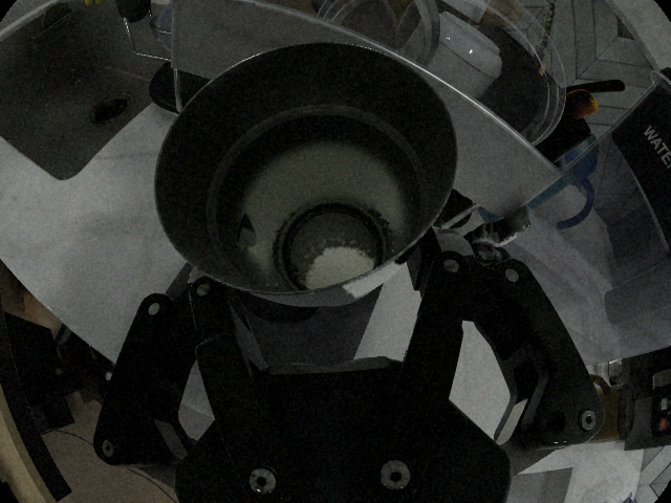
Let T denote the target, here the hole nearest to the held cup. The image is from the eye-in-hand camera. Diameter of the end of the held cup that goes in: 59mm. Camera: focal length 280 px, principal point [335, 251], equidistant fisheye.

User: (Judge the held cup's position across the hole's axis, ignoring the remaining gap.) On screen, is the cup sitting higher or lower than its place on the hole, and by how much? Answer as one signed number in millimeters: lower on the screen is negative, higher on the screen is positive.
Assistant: +7 mm
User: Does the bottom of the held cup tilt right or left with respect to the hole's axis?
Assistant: Right
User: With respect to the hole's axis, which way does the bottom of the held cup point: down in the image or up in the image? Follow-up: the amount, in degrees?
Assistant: Up, 9°
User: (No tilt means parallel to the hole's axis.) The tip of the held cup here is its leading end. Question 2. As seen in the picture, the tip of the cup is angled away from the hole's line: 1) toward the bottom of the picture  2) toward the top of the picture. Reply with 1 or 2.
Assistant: 2
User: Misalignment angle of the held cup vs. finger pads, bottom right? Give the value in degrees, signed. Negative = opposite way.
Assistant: 0
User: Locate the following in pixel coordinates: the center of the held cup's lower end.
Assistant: [332, 252]
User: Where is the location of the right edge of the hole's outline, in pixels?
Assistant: [336, 274]
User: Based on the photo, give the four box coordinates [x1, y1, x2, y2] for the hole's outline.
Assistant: [227, 219, 335, 323]
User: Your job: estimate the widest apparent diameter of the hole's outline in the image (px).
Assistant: 110 px
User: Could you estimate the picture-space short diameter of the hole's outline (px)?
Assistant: 102 px
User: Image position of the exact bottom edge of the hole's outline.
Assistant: [279, 322]
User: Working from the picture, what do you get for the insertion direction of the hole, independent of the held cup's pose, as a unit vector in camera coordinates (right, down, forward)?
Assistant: [-0.33, 0.40, 0.85]
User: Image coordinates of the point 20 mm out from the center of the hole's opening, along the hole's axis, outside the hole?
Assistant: [290, 252]
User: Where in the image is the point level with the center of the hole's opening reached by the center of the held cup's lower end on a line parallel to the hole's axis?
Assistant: [326, 260]
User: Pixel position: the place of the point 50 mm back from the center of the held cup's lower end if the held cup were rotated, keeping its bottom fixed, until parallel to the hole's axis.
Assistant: [375, 200]
